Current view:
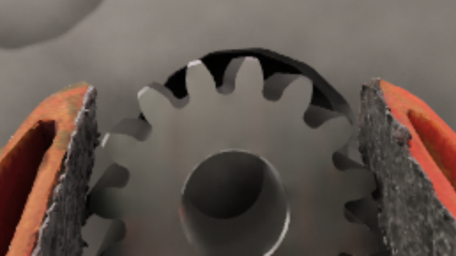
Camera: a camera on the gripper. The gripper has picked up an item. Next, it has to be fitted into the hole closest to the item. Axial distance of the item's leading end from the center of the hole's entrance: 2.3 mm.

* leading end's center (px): [222, 174]
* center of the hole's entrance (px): [248, 173]
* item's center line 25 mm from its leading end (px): [234, 207]
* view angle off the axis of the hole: 10.3 degrees
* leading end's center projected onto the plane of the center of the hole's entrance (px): [221, 172]
